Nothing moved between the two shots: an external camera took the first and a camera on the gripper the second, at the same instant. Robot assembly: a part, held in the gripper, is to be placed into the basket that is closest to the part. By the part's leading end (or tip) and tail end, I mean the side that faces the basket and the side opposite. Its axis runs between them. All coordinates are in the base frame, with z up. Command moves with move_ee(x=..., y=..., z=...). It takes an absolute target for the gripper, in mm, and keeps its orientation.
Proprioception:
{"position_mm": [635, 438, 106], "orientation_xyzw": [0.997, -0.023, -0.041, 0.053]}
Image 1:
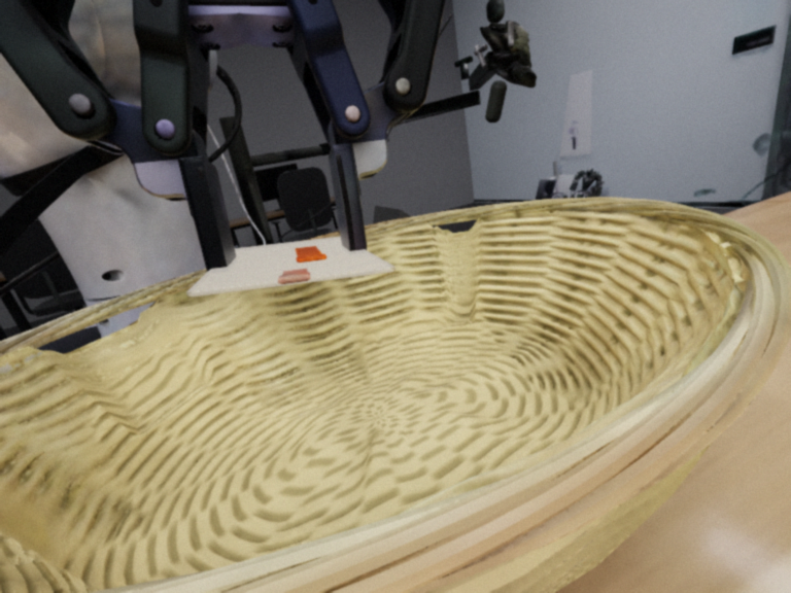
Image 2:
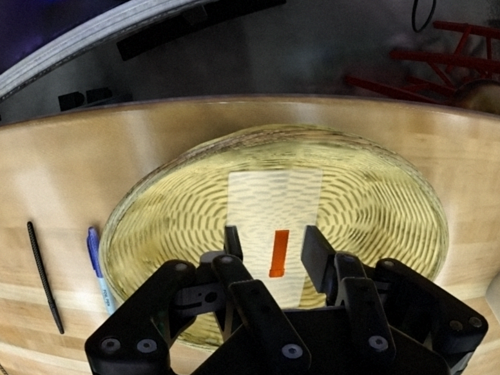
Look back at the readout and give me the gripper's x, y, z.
[635, 438, 106]
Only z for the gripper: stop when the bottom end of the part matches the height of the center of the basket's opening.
move_ee(x=635, y=438, z=99)
